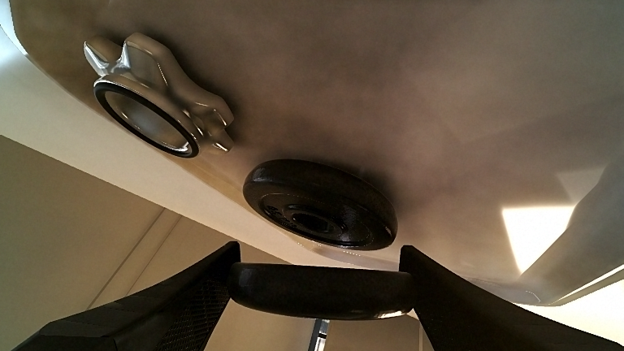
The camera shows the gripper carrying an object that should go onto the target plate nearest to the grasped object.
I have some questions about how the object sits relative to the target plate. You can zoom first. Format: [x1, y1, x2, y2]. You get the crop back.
[210, 41, 520, 351]
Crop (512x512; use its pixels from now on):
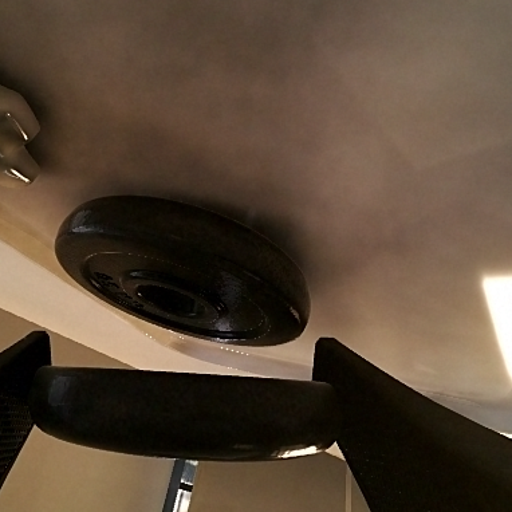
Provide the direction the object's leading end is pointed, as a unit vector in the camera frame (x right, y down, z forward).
[0.05, -0.90, 0.43]
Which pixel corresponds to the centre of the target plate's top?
(168, 303)
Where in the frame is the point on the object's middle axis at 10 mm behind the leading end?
(180, 408)
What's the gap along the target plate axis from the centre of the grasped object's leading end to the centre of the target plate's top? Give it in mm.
20.5 mm
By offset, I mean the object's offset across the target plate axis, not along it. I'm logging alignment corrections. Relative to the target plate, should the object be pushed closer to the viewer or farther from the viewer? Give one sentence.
It should be pushed closer to the viewer.
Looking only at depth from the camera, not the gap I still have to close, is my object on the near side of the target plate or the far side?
It's on the far side.
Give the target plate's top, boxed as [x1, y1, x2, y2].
[54, 237, 296, 348]
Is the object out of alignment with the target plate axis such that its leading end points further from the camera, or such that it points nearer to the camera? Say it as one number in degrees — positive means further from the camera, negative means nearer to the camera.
-5
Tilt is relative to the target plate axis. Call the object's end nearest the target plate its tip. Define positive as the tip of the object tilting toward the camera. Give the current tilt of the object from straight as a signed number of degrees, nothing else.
5
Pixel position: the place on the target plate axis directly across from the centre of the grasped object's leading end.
(148, 360)
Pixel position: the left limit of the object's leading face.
(46, 365)
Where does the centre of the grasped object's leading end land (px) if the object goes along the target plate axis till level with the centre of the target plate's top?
(198, 316)
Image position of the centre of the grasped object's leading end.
(181, 374)
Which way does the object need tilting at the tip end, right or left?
Right
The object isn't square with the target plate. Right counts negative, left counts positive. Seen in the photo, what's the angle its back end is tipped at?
-15°
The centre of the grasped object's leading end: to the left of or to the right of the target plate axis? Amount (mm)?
11.9 mm right
